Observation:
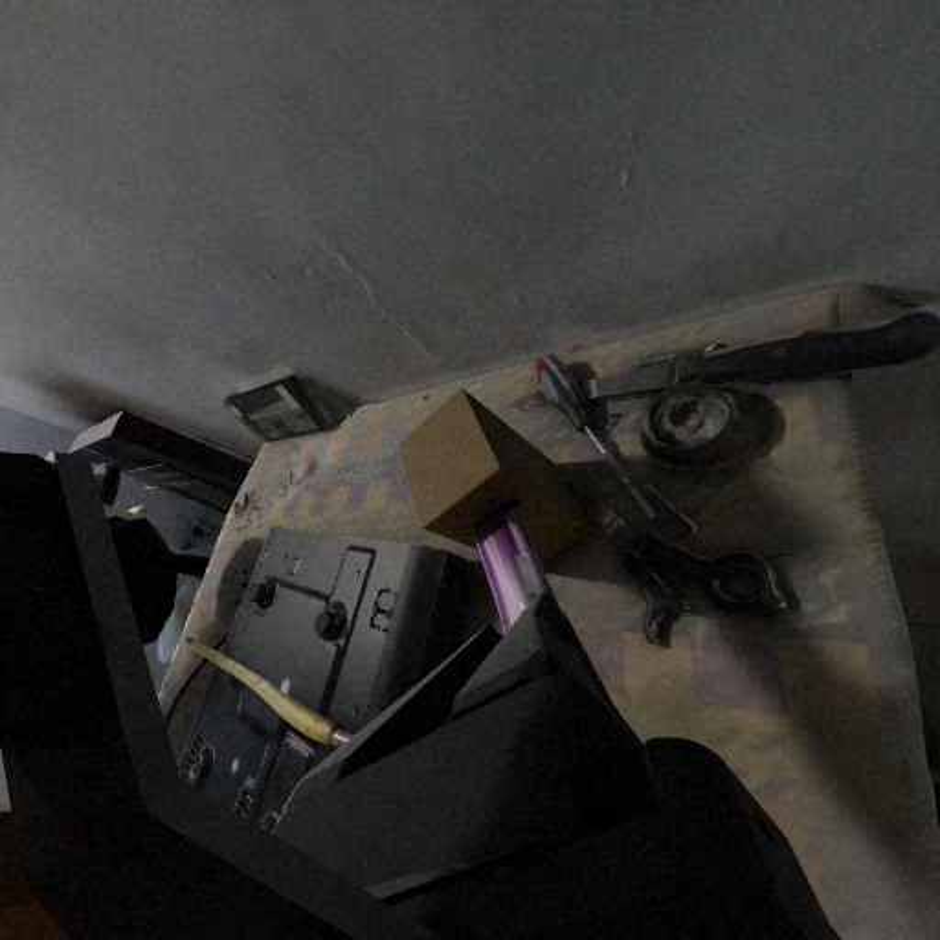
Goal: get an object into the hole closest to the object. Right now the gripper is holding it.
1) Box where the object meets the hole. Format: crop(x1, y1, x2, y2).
crop(400, 440, 590, 630)
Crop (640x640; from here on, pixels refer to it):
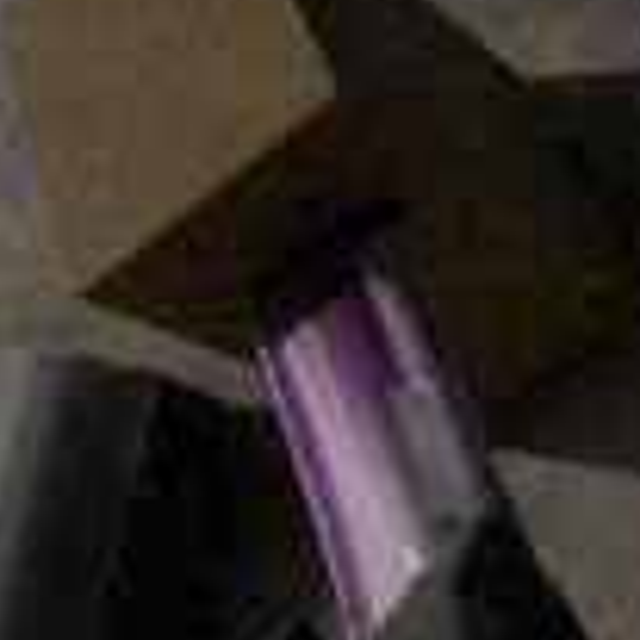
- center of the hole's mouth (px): [325, 254]
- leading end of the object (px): [315, 275]
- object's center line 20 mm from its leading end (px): [362, 406]
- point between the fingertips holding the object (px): [422, 618]
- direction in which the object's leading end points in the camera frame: [-0.24, -0.70, 0.67]
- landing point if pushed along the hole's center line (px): [306, 253]
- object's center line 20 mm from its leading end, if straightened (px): [370, 408]
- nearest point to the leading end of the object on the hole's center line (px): [335, 275]

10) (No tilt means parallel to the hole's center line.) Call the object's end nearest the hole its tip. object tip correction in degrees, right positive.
-2

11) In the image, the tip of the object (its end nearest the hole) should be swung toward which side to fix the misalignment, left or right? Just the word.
left

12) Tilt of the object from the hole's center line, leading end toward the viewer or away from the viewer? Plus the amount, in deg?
away, 3°
